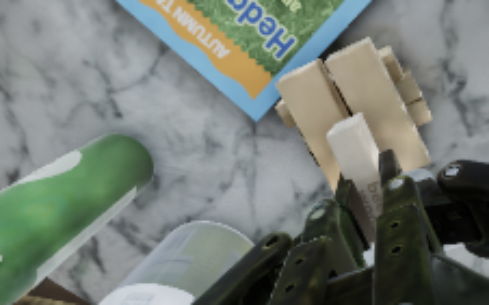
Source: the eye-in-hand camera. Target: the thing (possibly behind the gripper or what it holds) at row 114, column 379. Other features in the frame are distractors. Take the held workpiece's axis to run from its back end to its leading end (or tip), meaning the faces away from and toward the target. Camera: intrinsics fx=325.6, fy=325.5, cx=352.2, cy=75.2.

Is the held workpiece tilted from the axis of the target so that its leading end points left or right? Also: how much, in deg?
Right, 3°

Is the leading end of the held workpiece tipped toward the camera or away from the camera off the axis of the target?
Away

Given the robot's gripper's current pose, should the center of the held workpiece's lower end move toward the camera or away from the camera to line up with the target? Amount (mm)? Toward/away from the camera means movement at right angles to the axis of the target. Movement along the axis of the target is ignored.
Toward, 31 mm

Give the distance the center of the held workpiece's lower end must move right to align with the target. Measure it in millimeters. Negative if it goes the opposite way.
+1

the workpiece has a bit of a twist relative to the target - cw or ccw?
cw

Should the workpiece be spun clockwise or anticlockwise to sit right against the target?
anticlockwise

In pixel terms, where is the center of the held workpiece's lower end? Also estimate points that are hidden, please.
[378, 185]

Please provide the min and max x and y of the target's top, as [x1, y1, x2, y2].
[323, 39, 432, 181]

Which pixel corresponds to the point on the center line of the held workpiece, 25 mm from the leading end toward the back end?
[375, 208]

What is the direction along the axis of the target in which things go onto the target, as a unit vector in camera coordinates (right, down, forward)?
[0.07, -0.27, 0.96]

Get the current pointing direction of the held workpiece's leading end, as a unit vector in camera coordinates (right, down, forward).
[0.12, -0.05, 0.99]

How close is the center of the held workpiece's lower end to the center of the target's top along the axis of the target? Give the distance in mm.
Unclear from this far: about 10 to 28 mm. A closer look would help.

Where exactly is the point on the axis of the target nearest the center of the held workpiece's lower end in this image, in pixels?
[379, 128]

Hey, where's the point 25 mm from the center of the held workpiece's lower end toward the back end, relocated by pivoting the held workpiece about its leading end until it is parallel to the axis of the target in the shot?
[378, 220]

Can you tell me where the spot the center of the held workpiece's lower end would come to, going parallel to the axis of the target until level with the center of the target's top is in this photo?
[378, 167]
